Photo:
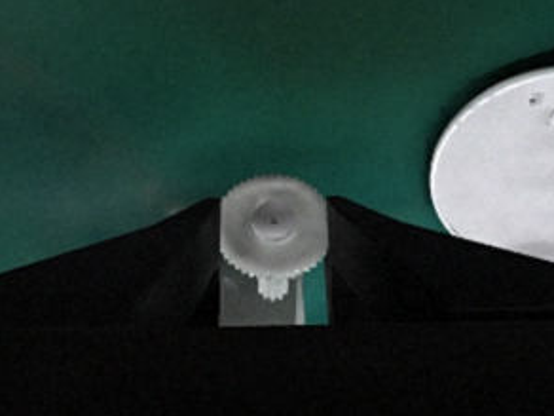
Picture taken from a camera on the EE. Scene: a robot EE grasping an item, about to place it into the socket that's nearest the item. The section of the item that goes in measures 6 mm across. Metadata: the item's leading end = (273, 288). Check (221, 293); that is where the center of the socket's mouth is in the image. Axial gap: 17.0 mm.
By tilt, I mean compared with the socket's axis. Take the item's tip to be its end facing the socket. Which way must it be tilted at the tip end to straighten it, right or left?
right
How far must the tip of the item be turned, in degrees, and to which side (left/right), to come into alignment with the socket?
5 degrees, right
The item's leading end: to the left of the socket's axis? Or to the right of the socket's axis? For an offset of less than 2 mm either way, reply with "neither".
right
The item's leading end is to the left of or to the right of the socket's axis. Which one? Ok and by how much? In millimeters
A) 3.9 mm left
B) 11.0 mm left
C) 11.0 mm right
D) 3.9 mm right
C
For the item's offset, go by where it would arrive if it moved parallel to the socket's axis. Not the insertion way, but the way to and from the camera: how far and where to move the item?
10.4 mm farther from the camera
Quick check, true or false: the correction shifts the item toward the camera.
False
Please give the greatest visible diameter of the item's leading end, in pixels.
29 px
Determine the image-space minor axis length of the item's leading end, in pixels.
26 px
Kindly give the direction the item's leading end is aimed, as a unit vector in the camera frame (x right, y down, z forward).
[-0.04, 0.46, 0.89]
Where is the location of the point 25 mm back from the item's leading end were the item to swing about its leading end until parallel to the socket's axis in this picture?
(262, 226)
